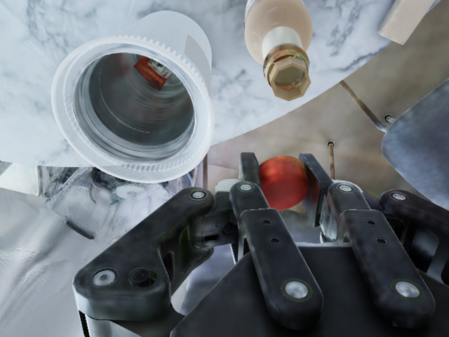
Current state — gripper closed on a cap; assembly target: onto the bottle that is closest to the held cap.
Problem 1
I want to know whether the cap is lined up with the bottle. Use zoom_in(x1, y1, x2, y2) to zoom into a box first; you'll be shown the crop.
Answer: zoom_in(180, 0, 390, 210)
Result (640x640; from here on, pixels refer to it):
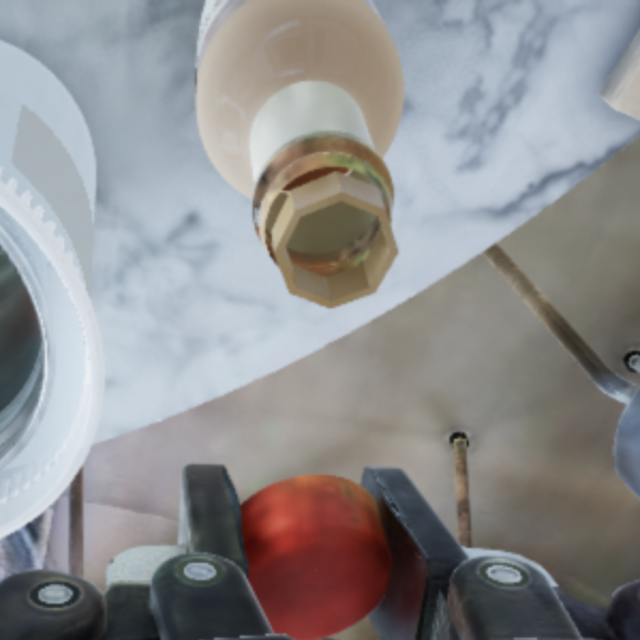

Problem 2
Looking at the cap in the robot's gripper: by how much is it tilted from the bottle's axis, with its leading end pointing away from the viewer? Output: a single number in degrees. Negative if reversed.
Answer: -1.7

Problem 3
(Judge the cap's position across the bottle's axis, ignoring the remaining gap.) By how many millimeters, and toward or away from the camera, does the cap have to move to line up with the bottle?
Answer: 29 mm toward the camera.

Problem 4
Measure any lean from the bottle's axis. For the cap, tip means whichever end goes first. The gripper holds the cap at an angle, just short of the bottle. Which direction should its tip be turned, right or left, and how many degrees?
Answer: Right, 5.8 degrees

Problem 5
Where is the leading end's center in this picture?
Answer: (299, 533)

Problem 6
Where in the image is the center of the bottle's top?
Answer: (336, 252)

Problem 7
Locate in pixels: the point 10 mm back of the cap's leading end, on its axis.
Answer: (311, 575)

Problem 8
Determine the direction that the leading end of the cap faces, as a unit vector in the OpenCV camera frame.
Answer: [-0.05, -0.62, 0.78]

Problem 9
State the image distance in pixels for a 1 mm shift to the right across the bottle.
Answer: 6.0

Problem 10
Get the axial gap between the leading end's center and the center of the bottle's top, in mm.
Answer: 38

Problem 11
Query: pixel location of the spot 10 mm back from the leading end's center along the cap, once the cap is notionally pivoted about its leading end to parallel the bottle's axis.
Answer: (304, 575)

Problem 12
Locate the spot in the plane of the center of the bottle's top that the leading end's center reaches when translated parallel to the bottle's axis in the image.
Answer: (286, 406)
